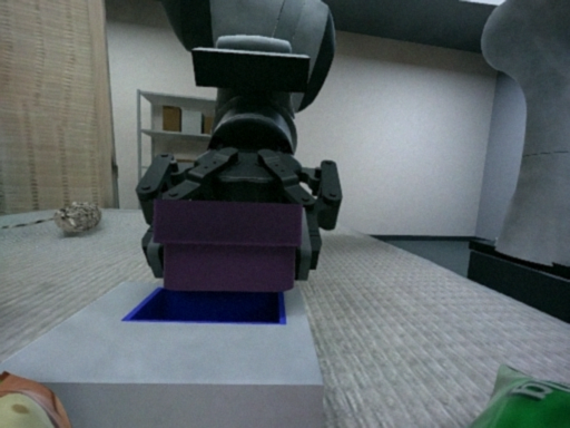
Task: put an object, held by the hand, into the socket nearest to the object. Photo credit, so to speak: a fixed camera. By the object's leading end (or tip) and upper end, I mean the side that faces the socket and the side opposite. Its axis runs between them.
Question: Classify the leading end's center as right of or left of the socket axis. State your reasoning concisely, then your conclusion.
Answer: Leading end at (232, 282), socket at (214, 303)
Gap along the axis ≈ 11.5 mm
Pushed straight in, it lands at (231, 304)
Its miss has a component of 17.3 px right
Scale that way ≈ 2.08 px/mm
Offset = 17.3 / 2.08 = 8.3 mm
So: right
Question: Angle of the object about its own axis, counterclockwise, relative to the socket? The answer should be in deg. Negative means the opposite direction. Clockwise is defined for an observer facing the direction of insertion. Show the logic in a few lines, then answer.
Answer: Across its leading end, its midline runs from (169, 281) to (293, 283)
Matched to the socket, that would run from (169, 280) to (293, 283)
So it's rolled about 1° counterclockwise
So: 1
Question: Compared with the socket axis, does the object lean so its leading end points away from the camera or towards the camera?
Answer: towards
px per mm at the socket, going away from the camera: 0.9
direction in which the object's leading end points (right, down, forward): [-0.03, 1.00, 0.02]
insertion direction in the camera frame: [-0.05, 0.99, 0.12]
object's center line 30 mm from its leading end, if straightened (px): (233, 221)
